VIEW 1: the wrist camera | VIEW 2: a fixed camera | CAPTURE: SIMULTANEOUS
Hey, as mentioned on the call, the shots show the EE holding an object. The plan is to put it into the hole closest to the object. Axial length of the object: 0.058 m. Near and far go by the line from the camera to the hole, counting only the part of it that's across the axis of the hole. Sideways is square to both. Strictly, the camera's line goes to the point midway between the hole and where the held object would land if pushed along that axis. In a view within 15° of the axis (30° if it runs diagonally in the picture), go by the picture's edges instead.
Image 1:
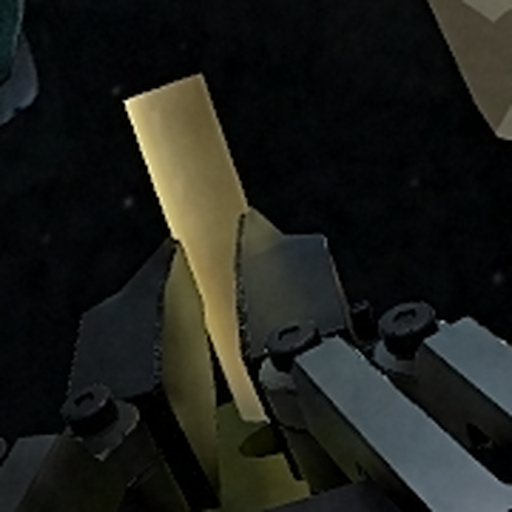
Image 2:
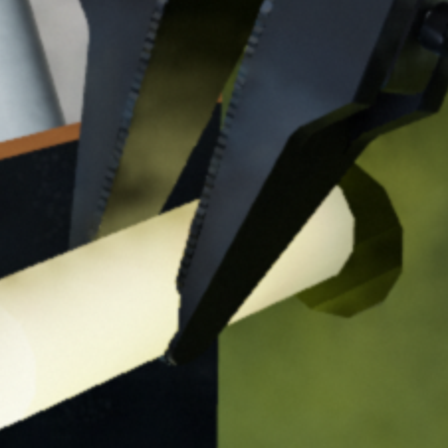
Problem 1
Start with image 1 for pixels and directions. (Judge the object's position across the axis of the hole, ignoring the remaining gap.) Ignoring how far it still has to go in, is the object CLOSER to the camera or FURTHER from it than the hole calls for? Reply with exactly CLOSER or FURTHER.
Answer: CLOSER
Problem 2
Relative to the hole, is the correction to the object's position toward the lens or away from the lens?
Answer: Away from the lens
